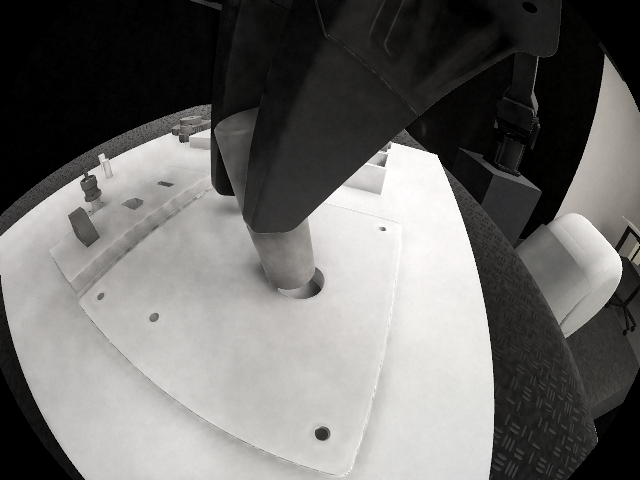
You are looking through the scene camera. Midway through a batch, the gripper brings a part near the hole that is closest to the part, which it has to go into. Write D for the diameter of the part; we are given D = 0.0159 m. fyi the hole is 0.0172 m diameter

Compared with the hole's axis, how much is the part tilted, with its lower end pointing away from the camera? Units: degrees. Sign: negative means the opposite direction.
8
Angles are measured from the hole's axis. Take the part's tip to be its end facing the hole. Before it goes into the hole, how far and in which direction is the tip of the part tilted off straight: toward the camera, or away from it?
8° away from the camera
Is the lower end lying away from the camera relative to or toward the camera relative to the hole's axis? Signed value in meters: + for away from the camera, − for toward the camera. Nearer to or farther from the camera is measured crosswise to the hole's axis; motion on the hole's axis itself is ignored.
-0.0018
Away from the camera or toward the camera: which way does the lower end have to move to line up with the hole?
Away
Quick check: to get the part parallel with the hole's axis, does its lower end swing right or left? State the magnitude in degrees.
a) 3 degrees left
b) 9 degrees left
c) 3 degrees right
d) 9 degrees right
b
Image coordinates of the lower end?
(290, 269)
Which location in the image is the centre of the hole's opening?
(299, 279)
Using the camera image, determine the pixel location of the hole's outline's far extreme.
(299, 262)
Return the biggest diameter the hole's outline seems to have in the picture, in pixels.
49 px
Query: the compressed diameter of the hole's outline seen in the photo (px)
36 px
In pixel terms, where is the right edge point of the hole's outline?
(324, 279)
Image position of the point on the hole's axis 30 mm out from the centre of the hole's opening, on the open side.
(303, 204)
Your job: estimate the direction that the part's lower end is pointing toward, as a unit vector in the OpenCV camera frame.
[0.07, 0.68, 0.73]
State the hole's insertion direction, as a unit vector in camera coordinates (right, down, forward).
[-0.09, 0.78, 0.62]
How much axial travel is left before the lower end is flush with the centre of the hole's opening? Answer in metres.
0.0066 m
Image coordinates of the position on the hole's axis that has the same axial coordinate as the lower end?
(300, 265)
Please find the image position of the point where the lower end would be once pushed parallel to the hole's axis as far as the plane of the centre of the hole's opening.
(290, 282)
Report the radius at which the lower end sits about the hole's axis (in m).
0.0036 m
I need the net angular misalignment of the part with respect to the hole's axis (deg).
12 degrees
